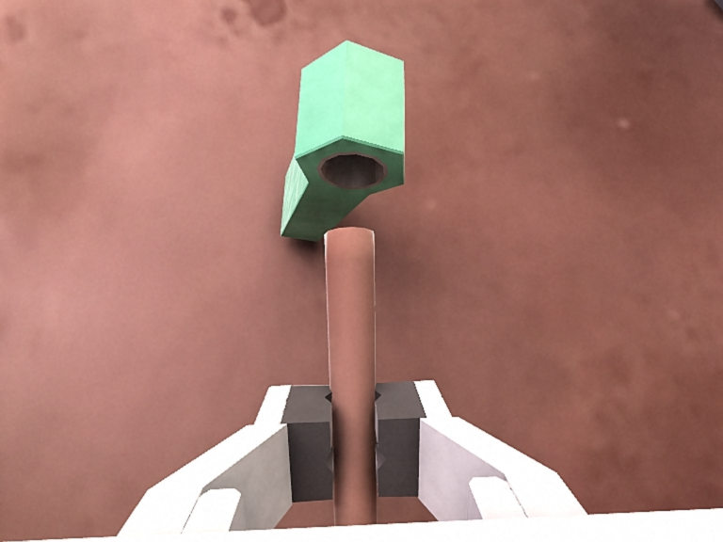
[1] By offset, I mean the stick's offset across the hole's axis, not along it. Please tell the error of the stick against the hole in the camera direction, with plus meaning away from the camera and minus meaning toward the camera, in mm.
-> -7.5 mm

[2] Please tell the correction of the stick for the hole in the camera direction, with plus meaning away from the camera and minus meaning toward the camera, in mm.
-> +7.5 mm

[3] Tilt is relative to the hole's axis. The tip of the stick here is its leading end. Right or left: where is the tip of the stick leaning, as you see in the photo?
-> left

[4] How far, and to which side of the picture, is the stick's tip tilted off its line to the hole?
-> 4° to the left

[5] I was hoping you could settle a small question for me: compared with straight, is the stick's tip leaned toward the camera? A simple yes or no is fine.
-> Yes

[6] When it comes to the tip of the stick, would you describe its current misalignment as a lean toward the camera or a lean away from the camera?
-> Toward
